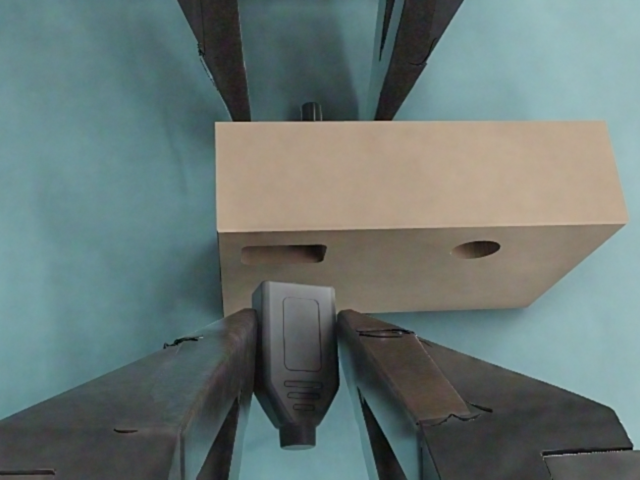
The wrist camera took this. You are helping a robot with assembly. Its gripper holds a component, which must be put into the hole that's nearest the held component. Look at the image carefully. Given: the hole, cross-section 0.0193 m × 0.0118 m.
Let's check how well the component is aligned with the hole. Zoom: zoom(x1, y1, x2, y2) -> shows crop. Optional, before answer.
zoom(130, 130, 480, 480)
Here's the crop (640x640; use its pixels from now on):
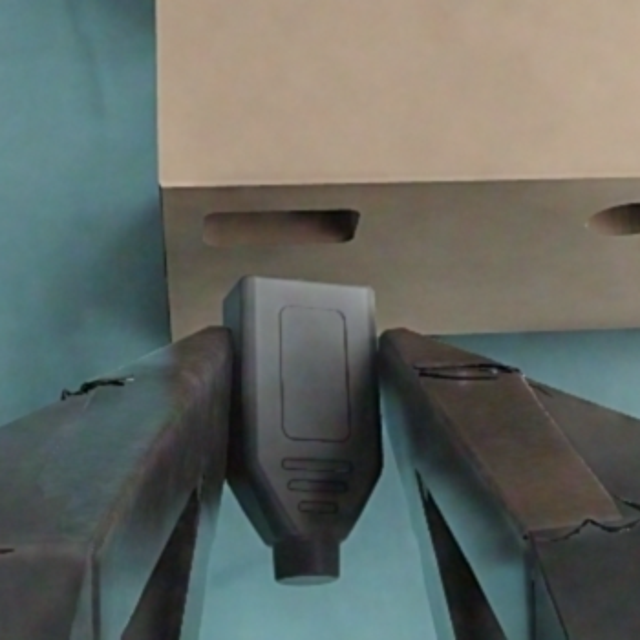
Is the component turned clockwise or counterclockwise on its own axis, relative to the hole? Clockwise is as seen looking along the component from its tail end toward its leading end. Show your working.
Across its leading end, its midline runs from (230, 284) to (363, 296)
Matched to the hole, that would run from (227, 291) to (367, 290)
So it's rolled about 15° clockwise
Answer: Clockwise
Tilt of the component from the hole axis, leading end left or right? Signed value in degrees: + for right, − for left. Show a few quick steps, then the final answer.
Leading end at (297, 290)
30 mm back along its center line: (305, 535)
If it were straight, that would be at (311, 537)
The difference has a component of 5.3 px left
At about 8.71 px/mm, that's 5.3 / 8.71 = 0.6 mm
Its tail end leans asin(0.6 / 30) = 1° that way, so its leading end points right
Answer: +1
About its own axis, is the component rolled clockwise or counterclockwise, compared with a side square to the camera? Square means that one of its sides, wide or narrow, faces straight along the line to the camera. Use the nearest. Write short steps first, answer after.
Across its leading end, its midline runs from (230, 284) to (363, 296)
Square to the camera, that would run from (227, 293) to (368, 288)
So it's rolled about 20° clockwise
Answer: Clockwise
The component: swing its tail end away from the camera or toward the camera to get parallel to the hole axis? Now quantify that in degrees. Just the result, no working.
Away, 3°
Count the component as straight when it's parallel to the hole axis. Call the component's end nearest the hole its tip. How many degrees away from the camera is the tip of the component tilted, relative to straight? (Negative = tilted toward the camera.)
3°
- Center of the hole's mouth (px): (280, 228)
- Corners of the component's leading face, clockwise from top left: (242, 269), (378, 282), (348, 310), (218, 298)
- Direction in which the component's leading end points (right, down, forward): [-0.05, -0.91, 0.42]
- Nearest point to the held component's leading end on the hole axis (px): (283, 290)
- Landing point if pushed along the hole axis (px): (294, 228)
